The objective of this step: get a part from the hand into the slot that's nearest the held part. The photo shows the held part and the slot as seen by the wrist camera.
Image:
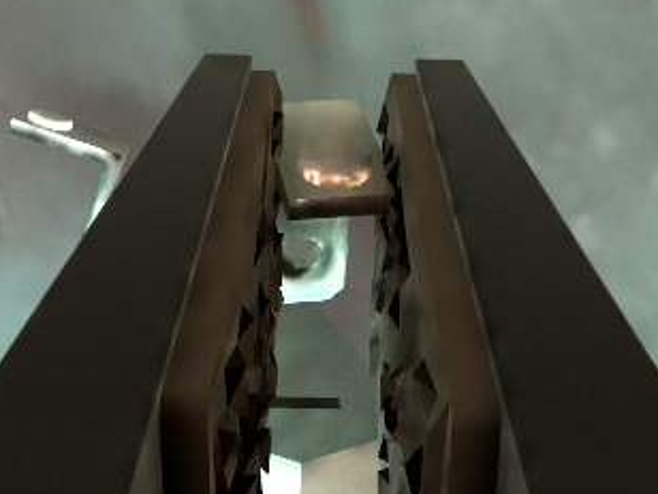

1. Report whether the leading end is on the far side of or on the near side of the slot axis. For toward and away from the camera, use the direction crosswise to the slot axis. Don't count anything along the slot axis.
near side
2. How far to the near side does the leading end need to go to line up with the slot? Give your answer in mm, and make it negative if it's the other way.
-3.4
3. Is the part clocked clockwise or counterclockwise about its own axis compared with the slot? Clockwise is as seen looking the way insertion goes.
counterclockwise
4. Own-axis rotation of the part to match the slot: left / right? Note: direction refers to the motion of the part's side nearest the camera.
left
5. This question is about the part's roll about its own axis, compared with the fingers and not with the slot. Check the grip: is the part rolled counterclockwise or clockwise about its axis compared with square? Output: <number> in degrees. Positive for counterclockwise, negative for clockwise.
13
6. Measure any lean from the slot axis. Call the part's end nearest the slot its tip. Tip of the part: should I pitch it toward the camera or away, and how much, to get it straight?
Toward, 20°
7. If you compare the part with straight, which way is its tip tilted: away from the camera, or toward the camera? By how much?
Away from the camera, 20 degrees
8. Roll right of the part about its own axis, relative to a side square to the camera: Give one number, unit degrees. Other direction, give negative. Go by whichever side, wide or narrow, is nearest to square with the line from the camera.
13
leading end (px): [297, 295]
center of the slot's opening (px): [296, 402]
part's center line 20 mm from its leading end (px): [309, 126]
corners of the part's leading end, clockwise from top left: [252, 293], [338, 286], [342, 298], [255, 305]
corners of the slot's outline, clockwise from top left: [252, 396], [339, 398], [341, 409], [252, 407]
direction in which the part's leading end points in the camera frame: [-0.06, 0.80, 0.59]
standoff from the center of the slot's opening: 13.9 mm
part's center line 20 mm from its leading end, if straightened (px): [306, 100]
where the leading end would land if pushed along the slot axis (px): [292, 417]
